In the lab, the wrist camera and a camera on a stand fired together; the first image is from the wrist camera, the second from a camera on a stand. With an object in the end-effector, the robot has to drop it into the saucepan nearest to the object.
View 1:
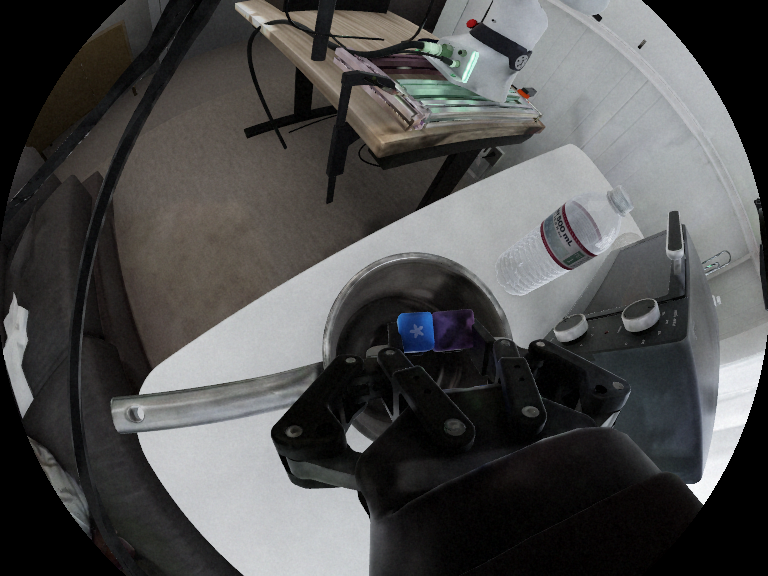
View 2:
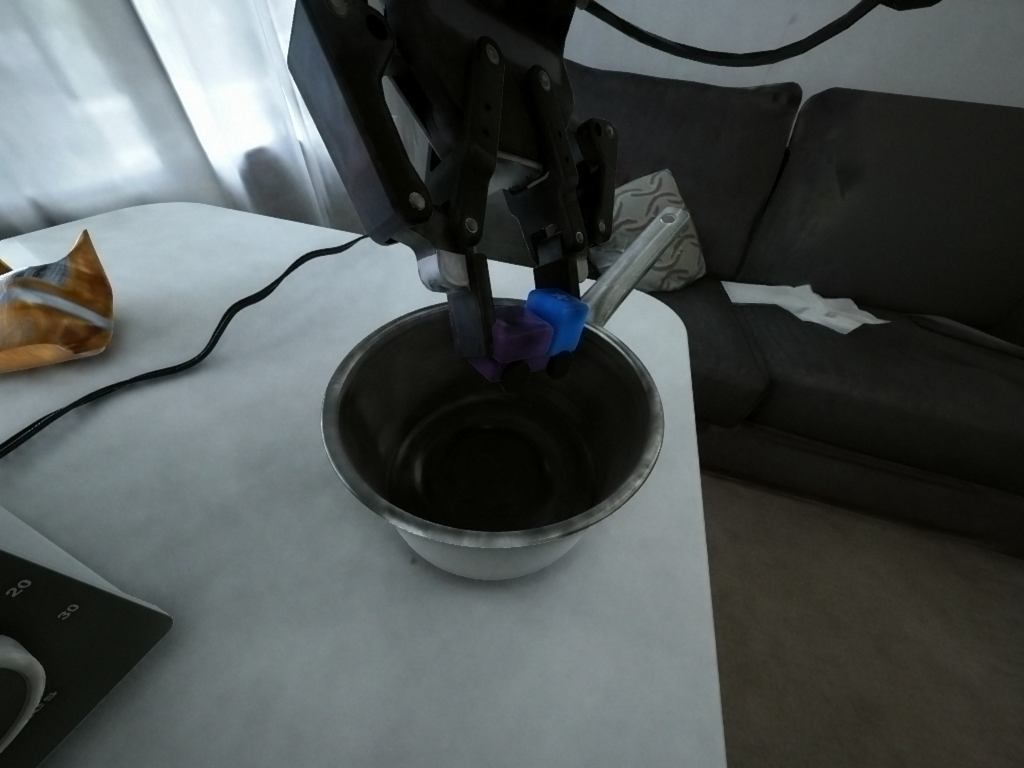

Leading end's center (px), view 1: (429, 335)
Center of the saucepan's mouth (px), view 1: (433, 349)
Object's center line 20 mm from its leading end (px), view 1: (435, 331)
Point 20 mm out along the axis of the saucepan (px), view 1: (445, 345)
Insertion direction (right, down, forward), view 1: [-0.24, 0.33, 0.91]
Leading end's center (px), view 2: (519, 371)
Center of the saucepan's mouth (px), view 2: (497, 379)
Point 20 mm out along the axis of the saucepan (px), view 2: (498, 346)
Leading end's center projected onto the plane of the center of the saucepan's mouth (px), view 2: (518, 385)
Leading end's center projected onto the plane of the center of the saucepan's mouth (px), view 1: (424, 337)
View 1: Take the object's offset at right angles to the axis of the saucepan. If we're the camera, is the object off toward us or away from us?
toward us
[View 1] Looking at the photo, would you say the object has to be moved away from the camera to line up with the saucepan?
Yes
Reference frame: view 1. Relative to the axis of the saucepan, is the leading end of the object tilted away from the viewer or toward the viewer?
Away
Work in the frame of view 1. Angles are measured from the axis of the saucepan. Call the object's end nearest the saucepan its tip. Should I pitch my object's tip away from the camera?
No.
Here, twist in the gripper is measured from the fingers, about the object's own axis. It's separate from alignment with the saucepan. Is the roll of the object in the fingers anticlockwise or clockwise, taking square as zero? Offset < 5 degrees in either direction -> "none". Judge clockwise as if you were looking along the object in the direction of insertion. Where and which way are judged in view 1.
none
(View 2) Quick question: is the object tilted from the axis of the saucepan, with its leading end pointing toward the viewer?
Yes
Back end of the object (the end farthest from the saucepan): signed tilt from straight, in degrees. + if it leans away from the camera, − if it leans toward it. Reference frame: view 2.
11°
